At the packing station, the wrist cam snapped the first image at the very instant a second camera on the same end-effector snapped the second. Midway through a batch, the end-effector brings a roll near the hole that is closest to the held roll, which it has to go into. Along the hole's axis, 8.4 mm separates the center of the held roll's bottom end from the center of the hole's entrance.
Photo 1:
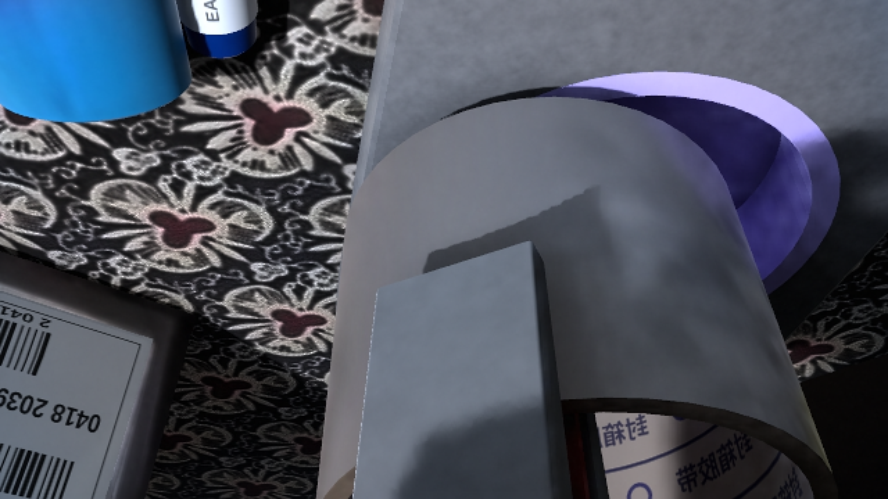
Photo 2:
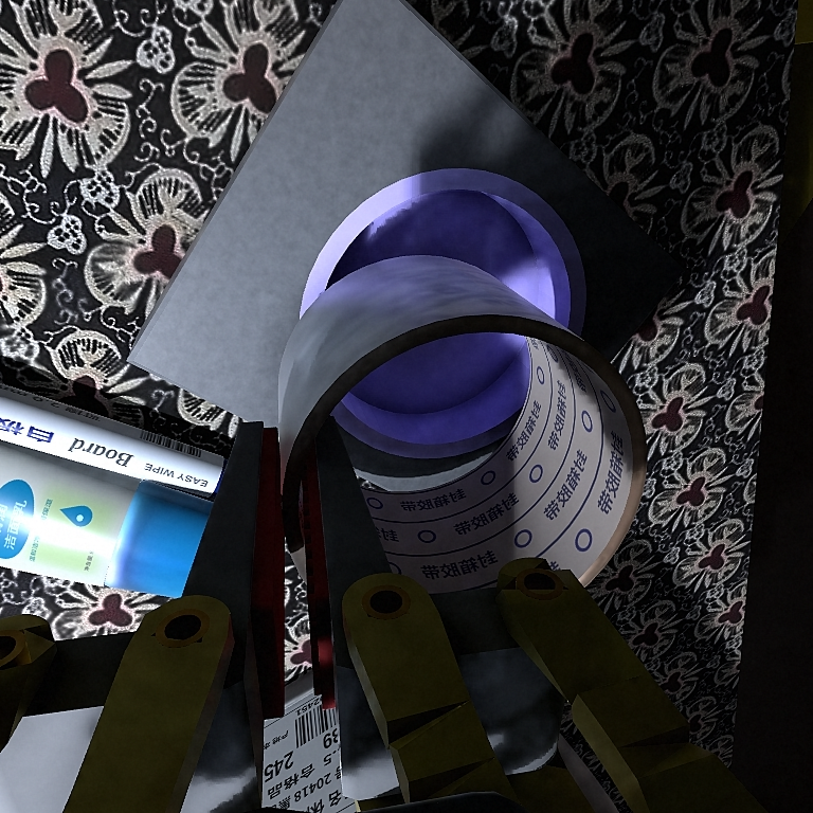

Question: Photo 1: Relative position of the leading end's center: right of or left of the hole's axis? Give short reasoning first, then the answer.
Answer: Leading end at (537, 250), hole at (619, 236)
Gap along the axis ≈ 8.4 mm
Pushed straight in, it lands at (534, 219)
Its miss has a component of 81.7 px left
Scale that way ≈ 4.71 px/mm
Offset = 81.7 / 4.71 = 17.3 mm
Final answer: left
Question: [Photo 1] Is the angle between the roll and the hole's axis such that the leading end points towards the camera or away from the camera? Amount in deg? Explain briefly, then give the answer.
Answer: If it were straight, the roll would be seen about 52° from end-on
It's seen about 48° from end-on
Its back end leans 52 - 48 = 4° towards the camera, so its leading end points away from the camera
Final answer: 4 degrees away
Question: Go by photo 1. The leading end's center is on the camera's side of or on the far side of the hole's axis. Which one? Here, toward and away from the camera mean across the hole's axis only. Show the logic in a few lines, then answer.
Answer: Photo 1: leading end at (537, 250), hole at (619, 236)
Photo 2: leading end at (413, 387), hole at (450, 328)
Let g be the gap along the axis, d the offset away from photo 1's camera, and s the offset to the right in photo 1
s ≈ -17.3 mm
In photo 1 it looks -0.2 mm out along the axis: 0.78 g + 0.62 d + 0.04 s = -0.2
In photo 2 it looks 19.9 mm across the axis (down is positive): -0.55 d - 0.84 s = 19.9
Solving: g = 8.4 mm, d = -9.8 mm
Final answer: camera's side
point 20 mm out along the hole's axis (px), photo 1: (633, 312)
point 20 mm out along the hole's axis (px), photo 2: (472, 350)
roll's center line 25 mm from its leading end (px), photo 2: (432, 424)
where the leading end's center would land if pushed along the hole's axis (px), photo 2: (406, 377)
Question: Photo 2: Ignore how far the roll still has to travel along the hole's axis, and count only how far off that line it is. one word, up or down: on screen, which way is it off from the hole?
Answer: down
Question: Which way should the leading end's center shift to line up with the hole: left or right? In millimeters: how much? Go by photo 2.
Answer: 13.6 mm right
